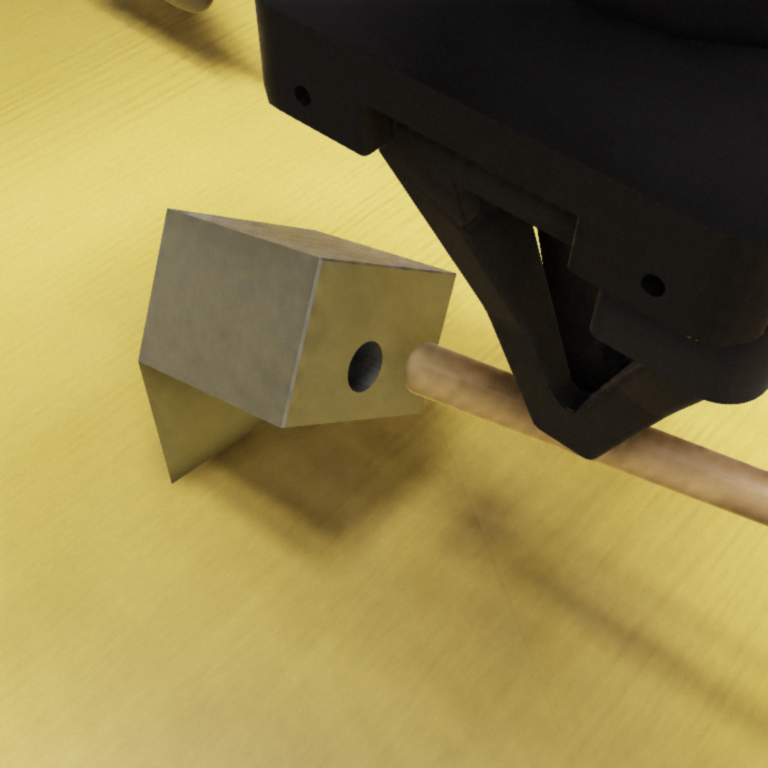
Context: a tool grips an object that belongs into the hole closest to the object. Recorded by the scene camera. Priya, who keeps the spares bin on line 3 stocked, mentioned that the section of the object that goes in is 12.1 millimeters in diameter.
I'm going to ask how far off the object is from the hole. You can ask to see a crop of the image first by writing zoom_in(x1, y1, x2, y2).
zoom_in(320, 230, 570, 480)
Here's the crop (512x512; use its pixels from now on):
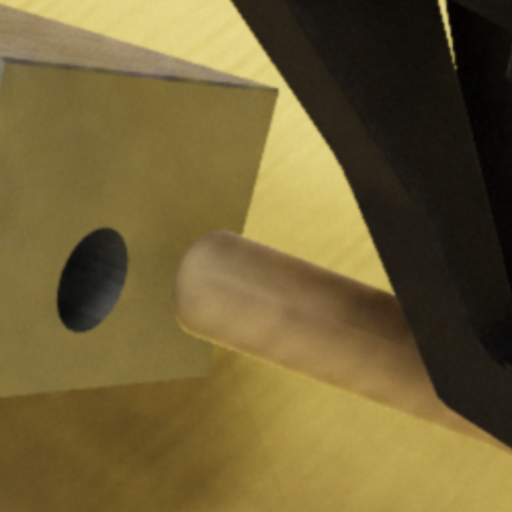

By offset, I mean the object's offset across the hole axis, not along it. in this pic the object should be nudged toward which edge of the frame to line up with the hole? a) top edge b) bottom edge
b

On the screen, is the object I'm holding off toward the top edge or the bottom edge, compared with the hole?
top

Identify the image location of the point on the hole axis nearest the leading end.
(189, 318)

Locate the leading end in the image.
(196, 277)

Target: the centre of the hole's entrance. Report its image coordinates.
(93, 280)

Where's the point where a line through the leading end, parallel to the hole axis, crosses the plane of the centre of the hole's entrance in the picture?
(99, 240)

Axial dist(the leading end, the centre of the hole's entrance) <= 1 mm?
No

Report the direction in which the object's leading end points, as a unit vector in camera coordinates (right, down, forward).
[-0.77, -0.32, 0.56]

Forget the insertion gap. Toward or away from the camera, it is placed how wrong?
Too much toward the camera

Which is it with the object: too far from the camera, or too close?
Too close to the camera, 2 mm.

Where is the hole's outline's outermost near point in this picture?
(62, 269)

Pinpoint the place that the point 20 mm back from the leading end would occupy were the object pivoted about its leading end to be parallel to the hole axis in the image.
(347, 334)

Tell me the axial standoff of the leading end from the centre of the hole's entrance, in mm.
14 mm

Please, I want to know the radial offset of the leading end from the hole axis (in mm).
5 mm
